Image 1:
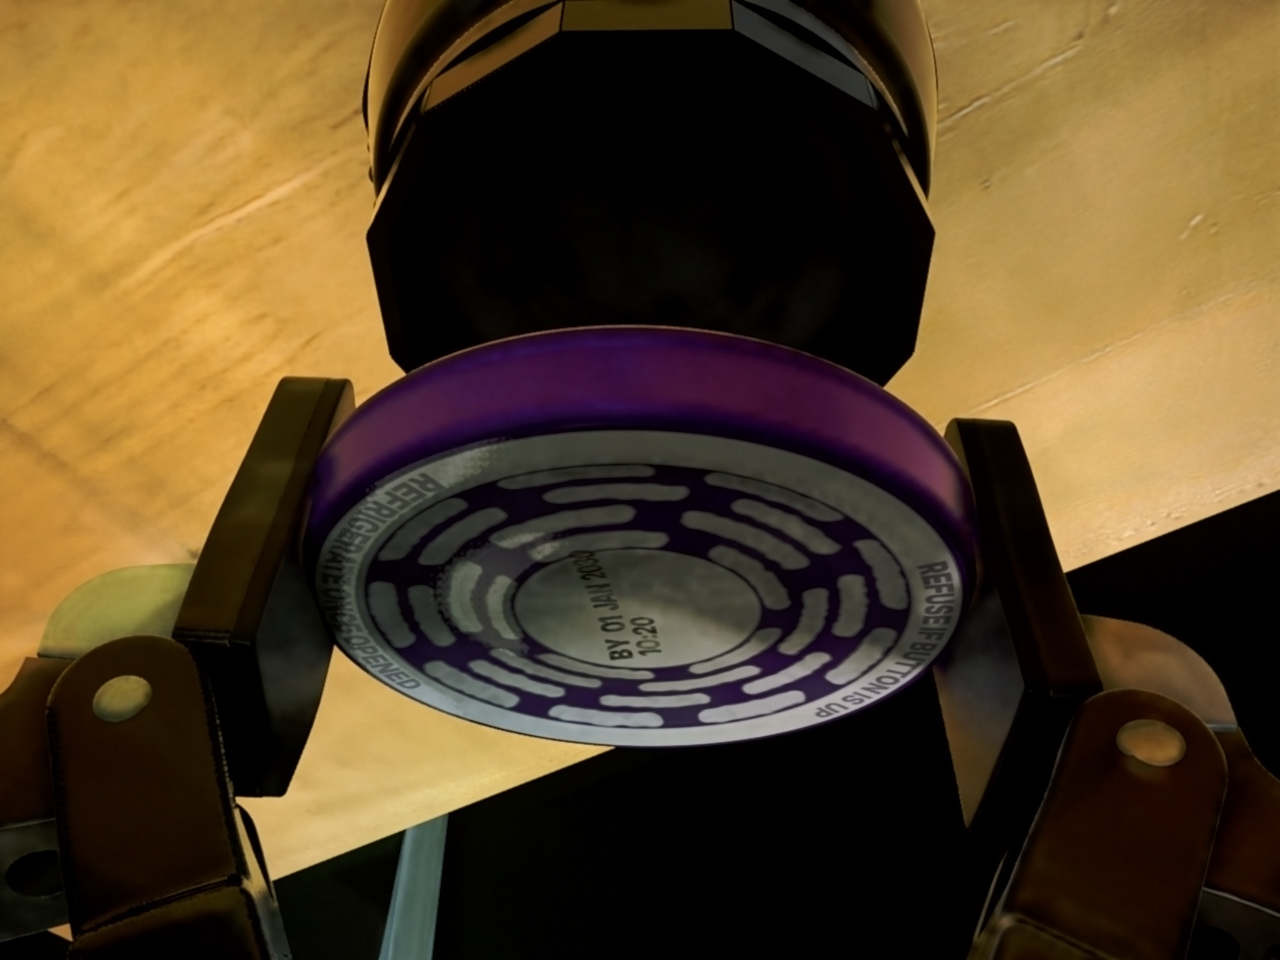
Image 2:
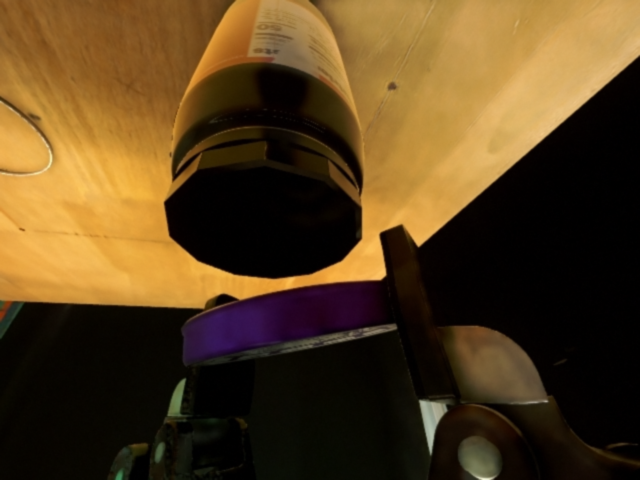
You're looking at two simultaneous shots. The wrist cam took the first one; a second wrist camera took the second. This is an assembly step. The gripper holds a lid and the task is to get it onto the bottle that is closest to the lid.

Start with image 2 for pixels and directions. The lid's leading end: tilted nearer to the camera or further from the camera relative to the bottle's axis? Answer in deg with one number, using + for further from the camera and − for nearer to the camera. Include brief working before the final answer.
If it were straight, the lid would be seen about 72° from end-on
It's seen about 81° from end-on
Its back end leans 81 - 72 = 9° further from the camera, so its leading end points nearer to the camera
Answer: -9
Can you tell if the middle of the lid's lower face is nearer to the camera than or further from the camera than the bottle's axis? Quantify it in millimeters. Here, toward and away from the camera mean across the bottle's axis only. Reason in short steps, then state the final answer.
Image 2: leading end at [303, 313], bottle at [271, 237]
Image 1: leading end at [639, 541], bottle at [651, 297]
Let g be the gap along the axis, d the offset away from image 2's camera, and s the offset to the right in image 2
s ≈ 10.1 mm
In image 2 it looks 23.4 mm out along the axis: 0.82 g + 0.58 d - 0.05 s = 23.4
In image 1 it looks -1.2 mm across the axis (right is positive): -0.69 d + 0.72 s = -1.2
Solving: g = 20.5 mm, d = 12.3 mm
Answer: 12.3 mm further
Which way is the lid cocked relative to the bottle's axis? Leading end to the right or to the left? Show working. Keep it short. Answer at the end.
Leading end at [303, 313]
10 mm back along its center line: [308, 347]
If it were straight, that would be at [304, 347]
The difference has a component of 4.2 px to the right
At about 3.39 px/mm, that's 4.2 / 3.39 = 1.2 mm
Its back end leans asin(1.2 / 10) = 7° that way, so its leading end points to the left
Answer: Left
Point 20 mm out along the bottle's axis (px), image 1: [651, 422]
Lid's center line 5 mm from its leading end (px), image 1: [638, 584]
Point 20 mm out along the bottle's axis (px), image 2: [268, 298]
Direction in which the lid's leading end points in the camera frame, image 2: [-0.18, -0.89, 0.42]
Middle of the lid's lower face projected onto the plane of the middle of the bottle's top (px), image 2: [301, 257]
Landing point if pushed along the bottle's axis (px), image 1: [640, 410]
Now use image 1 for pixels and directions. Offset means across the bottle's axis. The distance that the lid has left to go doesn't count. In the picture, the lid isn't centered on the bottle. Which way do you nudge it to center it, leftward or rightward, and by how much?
Rightward, 1.1 mm
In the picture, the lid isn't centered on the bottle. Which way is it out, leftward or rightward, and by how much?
Leftward, 1.1 mm
